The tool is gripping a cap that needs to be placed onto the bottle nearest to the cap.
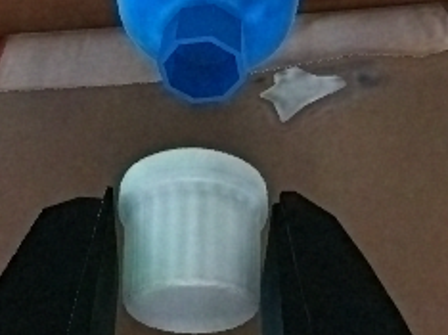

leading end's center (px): [193, 191]
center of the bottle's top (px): [201, 71]
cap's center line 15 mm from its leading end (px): [192, 264]
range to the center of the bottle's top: 12.0 cm
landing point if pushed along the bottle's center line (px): [205, 69]
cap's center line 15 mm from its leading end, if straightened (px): [186, 264]
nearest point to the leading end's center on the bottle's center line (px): [188, 193]
